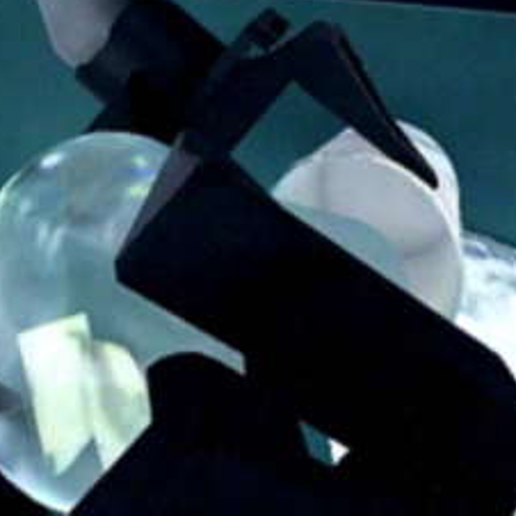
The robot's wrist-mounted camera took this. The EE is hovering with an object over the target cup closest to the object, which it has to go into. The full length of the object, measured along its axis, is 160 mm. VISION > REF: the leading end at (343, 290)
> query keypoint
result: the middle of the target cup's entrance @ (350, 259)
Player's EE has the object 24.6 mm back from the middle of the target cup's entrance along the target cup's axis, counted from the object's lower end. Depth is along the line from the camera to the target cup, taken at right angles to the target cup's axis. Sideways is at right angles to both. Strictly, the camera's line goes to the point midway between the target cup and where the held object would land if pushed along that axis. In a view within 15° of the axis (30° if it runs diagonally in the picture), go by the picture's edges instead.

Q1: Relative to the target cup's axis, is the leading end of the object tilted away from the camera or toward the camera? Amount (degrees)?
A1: 7° away
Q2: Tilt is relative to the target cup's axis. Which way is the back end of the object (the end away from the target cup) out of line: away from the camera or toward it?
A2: Toward it
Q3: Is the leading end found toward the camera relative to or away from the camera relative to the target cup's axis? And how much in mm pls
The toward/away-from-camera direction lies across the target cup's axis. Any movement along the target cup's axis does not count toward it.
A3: 3 mm away
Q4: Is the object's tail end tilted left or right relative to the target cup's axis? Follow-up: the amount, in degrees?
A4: 22° left
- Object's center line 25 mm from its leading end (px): (311, 292)
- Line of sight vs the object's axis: 26°
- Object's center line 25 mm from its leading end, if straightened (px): (331, 317)
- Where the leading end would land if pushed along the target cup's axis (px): (353, 268)
